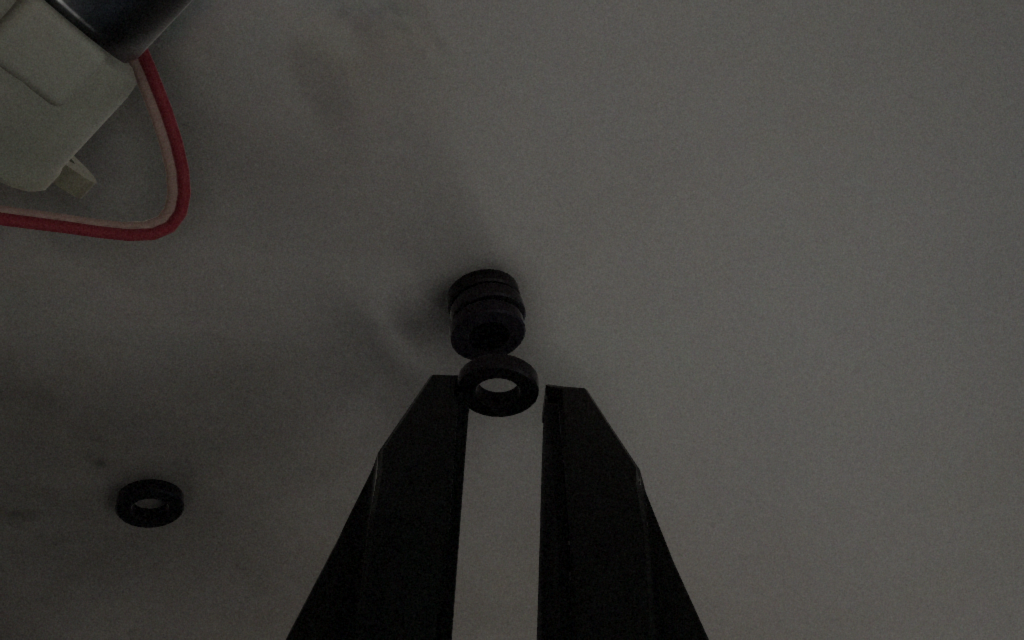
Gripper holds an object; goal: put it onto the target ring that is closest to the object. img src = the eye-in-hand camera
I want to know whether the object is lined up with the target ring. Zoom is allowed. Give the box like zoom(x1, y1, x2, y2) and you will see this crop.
zoom(340, 240, 580, 480)
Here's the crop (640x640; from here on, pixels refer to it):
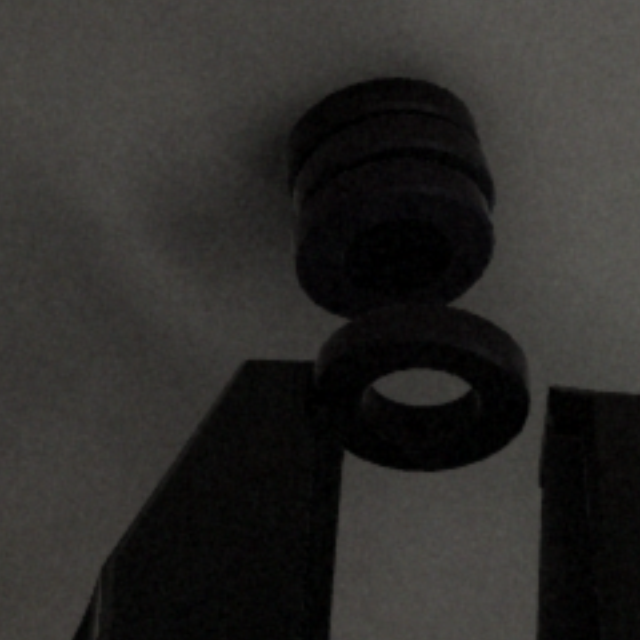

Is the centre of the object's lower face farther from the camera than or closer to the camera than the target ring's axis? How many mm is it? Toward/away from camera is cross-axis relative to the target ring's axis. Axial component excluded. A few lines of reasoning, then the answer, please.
Leading end at (422,370), target ring at (396,258)
Gap along the axis ≈ 9.6 mm
Pushed straight on, it lands at (385,212)
Its miss has a component of 47.6 px closer to the camera
Scale that way ≈ 14.43 px/mm
Offset = 47.6 / 14.43 = 3.3 mm
So: Closer, 3.3 mm

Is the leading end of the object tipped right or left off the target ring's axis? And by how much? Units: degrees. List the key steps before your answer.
Leading end at (422,370)
10 mm back along its center line: (417,554)
If it were straight, that would be at (463,550)
The difference has a component of 46.0 px left
At about 23.97 px/mm, that's 46.0 / 23.97 = 1.9 mm
Its back end leans asin(1.9 / 10) = 11° that way, so its leading end points right
So: Right, 11°

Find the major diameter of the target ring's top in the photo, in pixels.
202 px

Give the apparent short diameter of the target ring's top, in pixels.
134 px

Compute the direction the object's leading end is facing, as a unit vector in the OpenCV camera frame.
[0.01, -0.74, 0.68]

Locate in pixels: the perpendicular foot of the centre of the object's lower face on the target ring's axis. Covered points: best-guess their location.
(432,415)
